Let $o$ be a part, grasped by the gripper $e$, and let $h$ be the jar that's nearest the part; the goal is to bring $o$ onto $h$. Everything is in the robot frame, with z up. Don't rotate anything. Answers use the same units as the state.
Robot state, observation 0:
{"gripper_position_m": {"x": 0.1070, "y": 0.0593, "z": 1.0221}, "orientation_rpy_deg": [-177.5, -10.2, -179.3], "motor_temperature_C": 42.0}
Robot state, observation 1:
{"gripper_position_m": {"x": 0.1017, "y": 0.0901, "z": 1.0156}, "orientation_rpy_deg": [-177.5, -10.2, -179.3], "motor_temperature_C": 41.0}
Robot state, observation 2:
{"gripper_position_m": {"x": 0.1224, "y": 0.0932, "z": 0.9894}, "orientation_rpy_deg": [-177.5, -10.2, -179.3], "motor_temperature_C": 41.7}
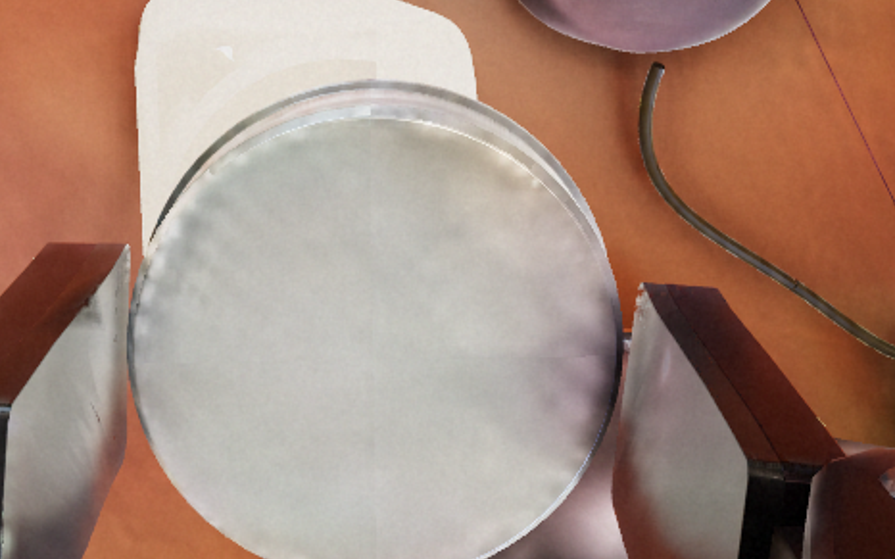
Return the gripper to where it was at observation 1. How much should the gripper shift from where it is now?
{"x": -0.0207, "y": -0.0031, "z": 0.0262}
